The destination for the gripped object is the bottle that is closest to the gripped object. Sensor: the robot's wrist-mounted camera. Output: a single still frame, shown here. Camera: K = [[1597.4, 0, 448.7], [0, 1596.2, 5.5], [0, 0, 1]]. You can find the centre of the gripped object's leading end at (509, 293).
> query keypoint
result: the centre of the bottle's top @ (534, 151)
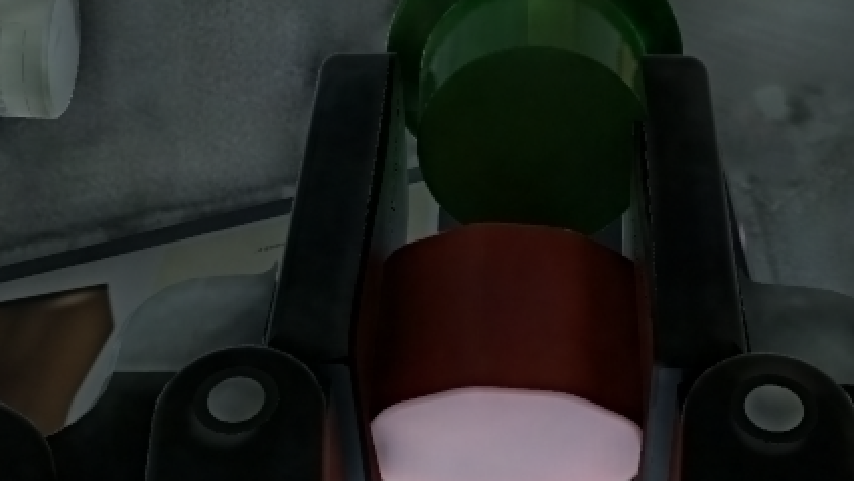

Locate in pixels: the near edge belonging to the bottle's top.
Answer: (536, 45)
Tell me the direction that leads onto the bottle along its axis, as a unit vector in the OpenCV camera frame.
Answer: [0.05, -0.45, 0.89]
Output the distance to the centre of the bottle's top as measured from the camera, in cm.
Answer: 13.8 cm
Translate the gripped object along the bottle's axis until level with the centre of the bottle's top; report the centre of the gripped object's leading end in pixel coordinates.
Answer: (510, 248)
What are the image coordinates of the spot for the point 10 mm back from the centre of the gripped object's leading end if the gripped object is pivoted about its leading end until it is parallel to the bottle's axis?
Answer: (507, 370)
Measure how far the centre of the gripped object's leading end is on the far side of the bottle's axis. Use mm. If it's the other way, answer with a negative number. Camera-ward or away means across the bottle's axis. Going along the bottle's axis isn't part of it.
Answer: +10
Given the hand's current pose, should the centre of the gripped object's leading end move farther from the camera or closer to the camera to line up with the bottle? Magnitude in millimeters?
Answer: Closer, 10 mm
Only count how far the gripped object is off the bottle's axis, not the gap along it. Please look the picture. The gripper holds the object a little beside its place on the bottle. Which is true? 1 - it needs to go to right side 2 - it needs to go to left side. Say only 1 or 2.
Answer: 1
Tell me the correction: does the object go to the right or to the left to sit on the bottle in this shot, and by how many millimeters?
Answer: To the right, 2 millimeters
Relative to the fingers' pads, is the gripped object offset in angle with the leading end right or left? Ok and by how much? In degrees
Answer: Left, 0.1°
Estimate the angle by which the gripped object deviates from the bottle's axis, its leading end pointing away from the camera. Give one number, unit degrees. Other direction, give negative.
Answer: -23.7
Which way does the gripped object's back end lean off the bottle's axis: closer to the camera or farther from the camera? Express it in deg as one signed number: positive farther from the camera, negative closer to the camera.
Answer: +23.7
